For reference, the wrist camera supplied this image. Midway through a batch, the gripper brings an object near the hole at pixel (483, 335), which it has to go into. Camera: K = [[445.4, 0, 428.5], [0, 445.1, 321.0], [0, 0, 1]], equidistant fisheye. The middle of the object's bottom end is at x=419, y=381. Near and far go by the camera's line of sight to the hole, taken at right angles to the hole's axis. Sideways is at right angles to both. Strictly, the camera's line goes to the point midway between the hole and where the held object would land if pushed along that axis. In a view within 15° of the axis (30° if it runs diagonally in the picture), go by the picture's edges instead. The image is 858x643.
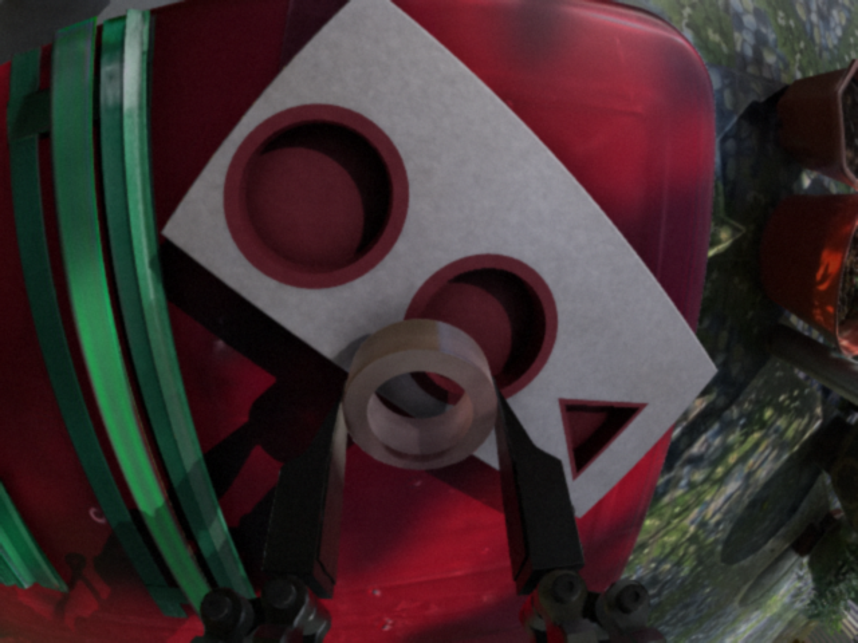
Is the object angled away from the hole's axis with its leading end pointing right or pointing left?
right
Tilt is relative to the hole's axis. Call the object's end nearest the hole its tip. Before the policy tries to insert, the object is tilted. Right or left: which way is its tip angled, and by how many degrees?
Right, 11 degrees
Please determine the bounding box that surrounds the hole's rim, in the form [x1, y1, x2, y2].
[415, 268, 545, 395]
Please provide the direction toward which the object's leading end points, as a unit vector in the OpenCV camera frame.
[-0.02, -0.44, 0.90]
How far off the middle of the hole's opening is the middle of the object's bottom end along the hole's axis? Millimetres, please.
8.4 mm
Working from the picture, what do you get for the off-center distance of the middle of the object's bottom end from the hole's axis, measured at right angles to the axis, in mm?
24.0 mm
